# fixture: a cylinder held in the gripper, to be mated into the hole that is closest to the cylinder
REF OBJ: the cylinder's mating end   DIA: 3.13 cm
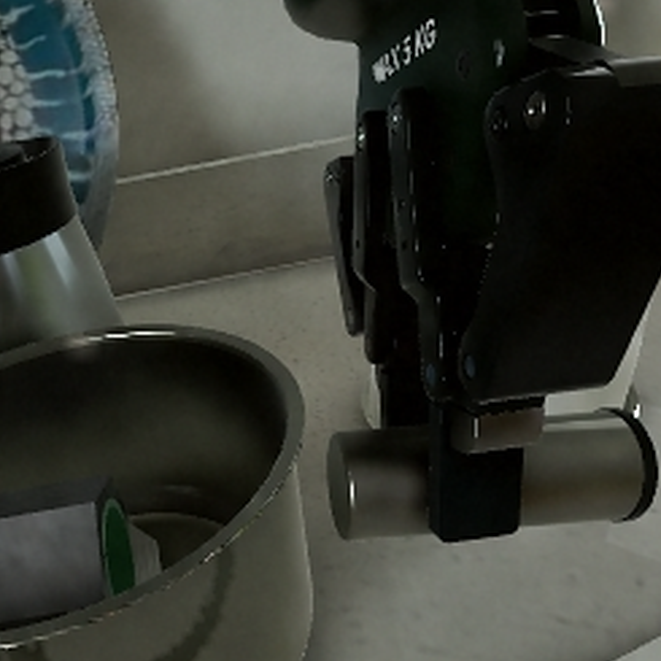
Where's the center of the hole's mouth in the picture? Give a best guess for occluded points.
x=120, y=559

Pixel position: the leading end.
x=336, y=486

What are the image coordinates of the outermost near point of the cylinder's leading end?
x=348, y=483

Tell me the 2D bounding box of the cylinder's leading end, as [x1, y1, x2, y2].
[325, 432, 349, 541]

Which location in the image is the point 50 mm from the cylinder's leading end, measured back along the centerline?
x=510, y=472

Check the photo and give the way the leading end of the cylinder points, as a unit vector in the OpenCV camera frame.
[-1.00, 0.08, -0.02]

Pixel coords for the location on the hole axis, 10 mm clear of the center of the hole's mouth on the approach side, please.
x=151, y=554

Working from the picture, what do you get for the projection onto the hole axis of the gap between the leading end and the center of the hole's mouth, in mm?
70 mm

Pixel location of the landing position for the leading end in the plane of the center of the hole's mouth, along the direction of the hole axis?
x=96, y=528

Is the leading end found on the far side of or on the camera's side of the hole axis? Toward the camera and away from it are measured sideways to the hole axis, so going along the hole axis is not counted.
Camera's side

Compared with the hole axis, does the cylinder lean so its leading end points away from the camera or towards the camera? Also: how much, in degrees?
Towards, 4°

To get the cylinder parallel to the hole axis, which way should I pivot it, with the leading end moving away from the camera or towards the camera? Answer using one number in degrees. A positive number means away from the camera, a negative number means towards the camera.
4

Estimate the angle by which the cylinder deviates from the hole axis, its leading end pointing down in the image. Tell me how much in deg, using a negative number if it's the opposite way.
-5
